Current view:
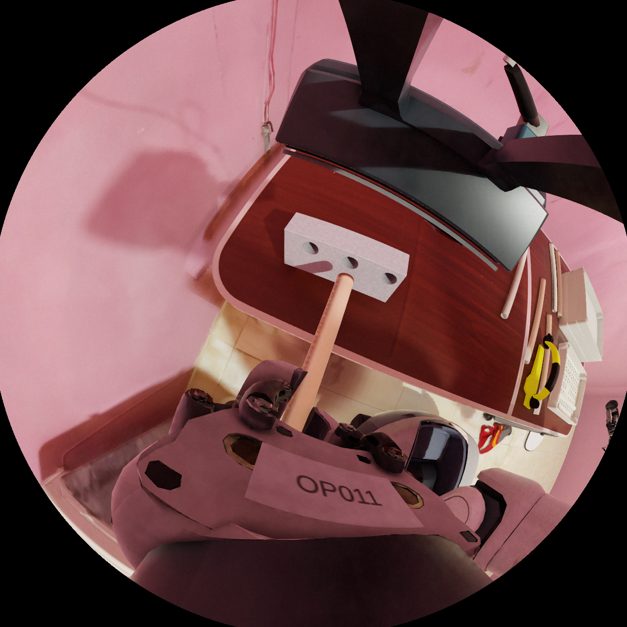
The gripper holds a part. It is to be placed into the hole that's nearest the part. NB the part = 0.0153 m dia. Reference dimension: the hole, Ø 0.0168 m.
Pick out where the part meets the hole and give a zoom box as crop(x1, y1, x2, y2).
crop(300, 230, 400, 330)
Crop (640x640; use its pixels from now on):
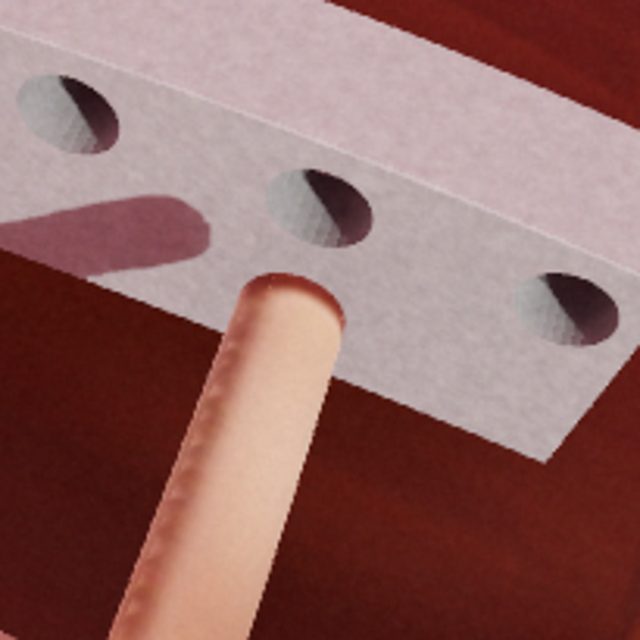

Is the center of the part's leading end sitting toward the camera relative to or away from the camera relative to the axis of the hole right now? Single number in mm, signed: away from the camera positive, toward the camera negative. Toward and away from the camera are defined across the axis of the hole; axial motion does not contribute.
-5.2

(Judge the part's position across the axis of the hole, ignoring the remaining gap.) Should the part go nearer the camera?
No

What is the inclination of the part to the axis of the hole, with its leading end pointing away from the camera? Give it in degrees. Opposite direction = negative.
6

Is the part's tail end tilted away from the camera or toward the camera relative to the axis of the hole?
Toward

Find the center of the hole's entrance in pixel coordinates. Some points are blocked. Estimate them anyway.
[318, 209]

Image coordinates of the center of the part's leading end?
[291, 313]

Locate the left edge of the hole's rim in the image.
[266, 189]

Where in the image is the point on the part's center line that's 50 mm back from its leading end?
[186, 614]

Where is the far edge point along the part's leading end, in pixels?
[278, 347]

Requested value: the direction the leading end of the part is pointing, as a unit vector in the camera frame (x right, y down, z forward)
[0.33, -0.79, 0.52]

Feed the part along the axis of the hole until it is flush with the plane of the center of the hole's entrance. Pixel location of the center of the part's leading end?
[336, 191]

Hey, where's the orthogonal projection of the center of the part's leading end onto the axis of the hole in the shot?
[273, 330]

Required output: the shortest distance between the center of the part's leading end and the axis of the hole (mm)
5.4 mm
